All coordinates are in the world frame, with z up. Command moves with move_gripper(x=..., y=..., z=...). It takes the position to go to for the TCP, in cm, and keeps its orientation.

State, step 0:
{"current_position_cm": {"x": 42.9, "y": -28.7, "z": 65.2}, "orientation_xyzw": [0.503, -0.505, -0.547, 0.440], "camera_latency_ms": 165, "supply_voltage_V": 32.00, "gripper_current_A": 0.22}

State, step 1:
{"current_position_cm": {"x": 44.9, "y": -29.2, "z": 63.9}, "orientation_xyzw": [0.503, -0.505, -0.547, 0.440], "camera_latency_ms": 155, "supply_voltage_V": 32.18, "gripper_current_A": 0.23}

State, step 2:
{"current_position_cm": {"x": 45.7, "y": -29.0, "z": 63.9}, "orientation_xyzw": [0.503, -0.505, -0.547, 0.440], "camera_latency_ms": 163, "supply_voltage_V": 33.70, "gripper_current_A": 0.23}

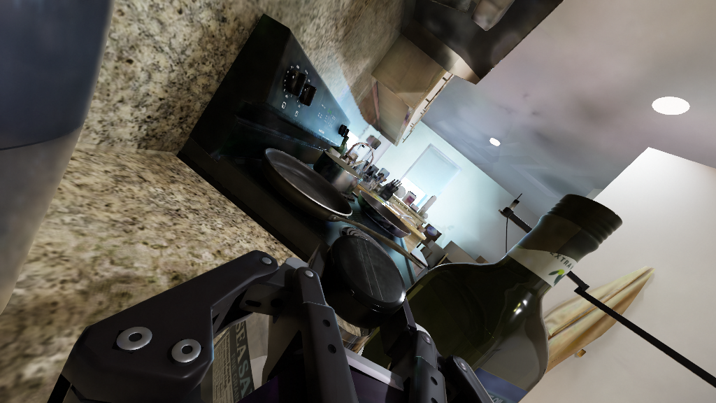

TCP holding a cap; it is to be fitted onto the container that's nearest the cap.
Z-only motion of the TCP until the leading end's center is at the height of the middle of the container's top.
move_gripper(x=45.7, y=-29.0, z=62.7)
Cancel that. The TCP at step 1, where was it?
{"x": 44.9, "y": -29.2, "z": 63.9}
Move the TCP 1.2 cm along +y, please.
move_gripper(x=45.7, y=-27.8, z=63.9)
